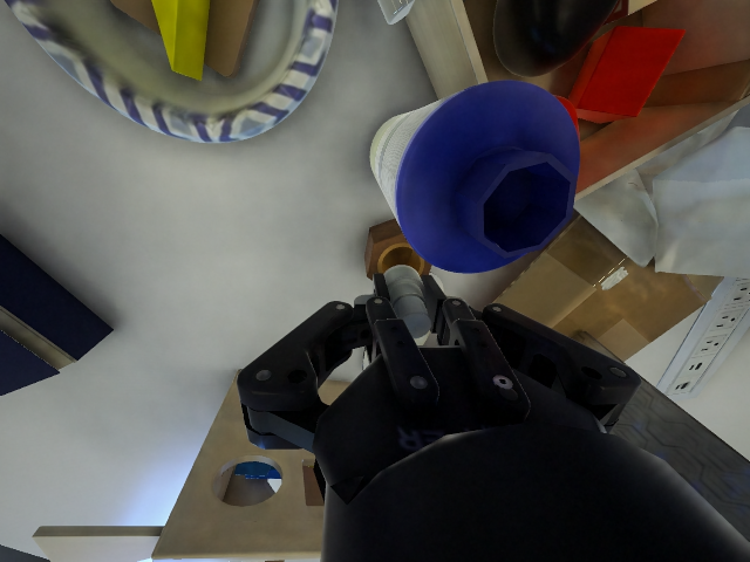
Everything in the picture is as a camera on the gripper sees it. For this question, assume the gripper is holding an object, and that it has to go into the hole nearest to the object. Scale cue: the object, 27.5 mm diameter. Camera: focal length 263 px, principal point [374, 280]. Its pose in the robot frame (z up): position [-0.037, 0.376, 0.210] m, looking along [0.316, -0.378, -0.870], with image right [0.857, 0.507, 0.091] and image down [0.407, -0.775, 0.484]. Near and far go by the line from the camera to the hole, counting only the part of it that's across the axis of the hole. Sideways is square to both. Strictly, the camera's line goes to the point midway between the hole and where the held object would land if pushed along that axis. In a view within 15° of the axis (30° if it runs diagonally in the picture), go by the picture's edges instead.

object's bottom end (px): [400, 283]
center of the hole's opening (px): [401, 265]
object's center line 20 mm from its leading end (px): [405, 298]
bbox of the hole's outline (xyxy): [381, 246, 420, 282]
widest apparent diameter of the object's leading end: 41 px
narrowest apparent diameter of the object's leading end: 36 px
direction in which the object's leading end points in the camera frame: [-0.07, -0.45, 0.89]
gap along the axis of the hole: 20.8 mm
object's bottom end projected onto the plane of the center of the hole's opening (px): [395, 269]
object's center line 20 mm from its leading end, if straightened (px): [405, 299]
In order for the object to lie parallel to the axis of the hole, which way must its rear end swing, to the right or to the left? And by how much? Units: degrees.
0 deg
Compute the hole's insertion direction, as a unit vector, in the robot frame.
[0.00, 0.00, -1.00]
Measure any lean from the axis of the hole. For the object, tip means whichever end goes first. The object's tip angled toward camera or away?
away
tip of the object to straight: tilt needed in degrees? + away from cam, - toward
-3°
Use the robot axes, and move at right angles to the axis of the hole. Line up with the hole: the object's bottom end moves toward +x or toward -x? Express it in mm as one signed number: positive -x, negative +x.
-2.0
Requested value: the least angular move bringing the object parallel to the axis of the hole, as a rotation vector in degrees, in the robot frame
[1, 2, 0]
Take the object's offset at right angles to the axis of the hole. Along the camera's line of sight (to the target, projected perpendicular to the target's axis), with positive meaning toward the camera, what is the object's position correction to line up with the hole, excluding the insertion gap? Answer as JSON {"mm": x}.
{"mm": 1.5}
